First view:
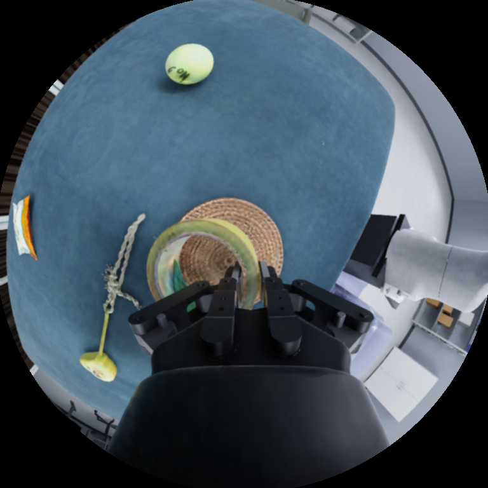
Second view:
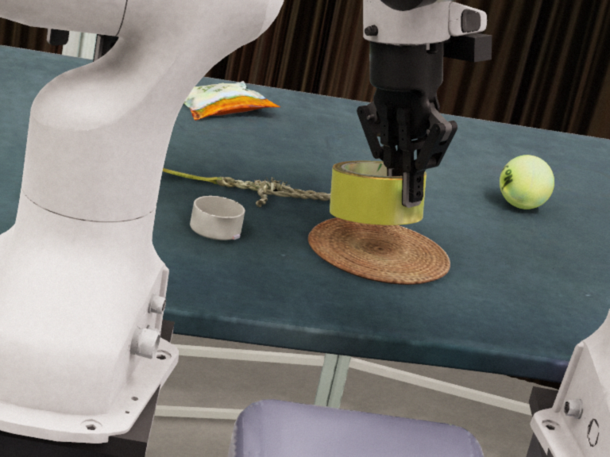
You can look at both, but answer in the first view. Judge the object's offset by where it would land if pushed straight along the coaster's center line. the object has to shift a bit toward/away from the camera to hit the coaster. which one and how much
away, 5.9 mm

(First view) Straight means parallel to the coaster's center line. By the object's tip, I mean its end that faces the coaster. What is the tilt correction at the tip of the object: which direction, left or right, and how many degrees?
Left, 13°

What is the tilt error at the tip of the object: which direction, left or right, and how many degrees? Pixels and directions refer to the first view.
Right, 13°

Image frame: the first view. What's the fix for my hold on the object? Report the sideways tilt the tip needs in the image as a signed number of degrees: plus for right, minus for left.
-13°

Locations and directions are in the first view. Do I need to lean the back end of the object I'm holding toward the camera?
No.

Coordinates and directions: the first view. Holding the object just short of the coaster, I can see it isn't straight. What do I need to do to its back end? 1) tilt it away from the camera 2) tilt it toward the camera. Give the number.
1

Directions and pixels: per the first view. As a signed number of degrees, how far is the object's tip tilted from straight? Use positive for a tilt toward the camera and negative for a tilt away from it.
-2°

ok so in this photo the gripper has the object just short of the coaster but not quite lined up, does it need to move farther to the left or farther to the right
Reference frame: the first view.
farther to the right

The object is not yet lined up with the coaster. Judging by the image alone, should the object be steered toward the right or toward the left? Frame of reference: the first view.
Toward the right

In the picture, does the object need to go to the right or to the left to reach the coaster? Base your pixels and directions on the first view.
It needs to go to the right.
